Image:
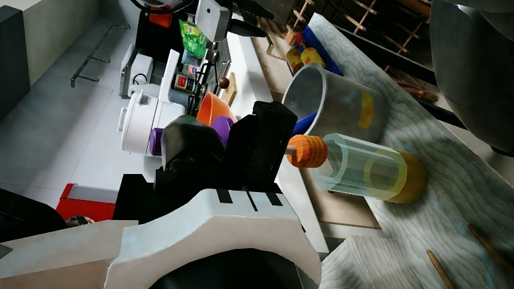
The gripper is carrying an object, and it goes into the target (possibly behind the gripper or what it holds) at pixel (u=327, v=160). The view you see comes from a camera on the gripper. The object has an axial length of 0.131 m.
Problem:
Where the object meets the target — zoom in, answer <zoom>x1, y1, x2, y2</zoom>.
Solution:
<zoom>270, 110, 380, 220</zoom>
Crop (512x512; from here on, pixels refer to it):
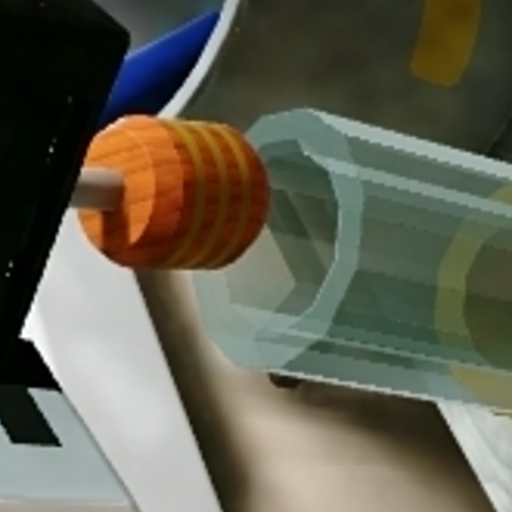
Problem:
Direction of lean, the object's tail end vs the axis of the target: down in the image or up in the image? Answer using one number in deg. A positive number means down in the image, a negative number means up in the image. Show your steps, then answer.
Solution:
Leading end at (226, 198)
30 mm back along its center line: (93, 189)
If it were straight, that would be at (81, 163)
The difference has a component of 22.1 px down in the image
At about 5.94 px/mm, that's 22.1 / 5.94 = 3.7 mm
Its tail end leans asin(3.7 / 30) = 7° that way, so its leading end points up in the image
So: 7
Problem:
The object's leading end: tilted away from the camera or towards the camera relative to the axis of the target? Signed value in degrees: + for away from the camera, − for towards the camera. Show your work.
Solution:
If it were straight, the object would be seen about 55° from end-on
It's seen about 46° from end-on
Its tail end leans 55 - 46 = 9° towards the camera, so its leading end points away from the camera
So: 9
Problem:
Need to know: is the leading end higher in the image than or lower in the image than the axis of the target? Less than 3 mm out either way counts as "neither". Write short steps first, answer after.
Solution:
Leading end at (226, 198), target at (269, 237)
Gap along the axis ≈ 6.5 mm
Pushed straight in, it lands at (255, 204)
Its miss has a component of 28.9 px up in the image
Scale that way ≈ 5.6 px/mm
Offset = 28.9 / 5.6 = 5.2 mm
So: Higher
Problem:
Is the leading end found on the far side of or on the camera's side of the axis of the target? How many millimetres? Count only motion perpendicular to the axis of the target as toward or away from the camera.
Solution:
Far side, 6.0 mm
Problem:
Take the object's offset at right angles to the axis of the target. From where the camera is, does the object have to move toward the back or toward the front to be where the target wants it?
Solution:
front
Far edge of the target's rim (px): (213, 223)
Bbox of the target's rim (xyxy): [210, 141, 336, 334]
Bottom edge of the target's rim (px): (246, 334)
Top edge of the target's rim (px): (292, 140)
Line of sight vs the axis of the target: 53°
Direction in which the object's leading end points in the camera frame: [0.86, 0.06, 0.51]
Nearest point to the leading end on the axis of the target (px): (239, 231)
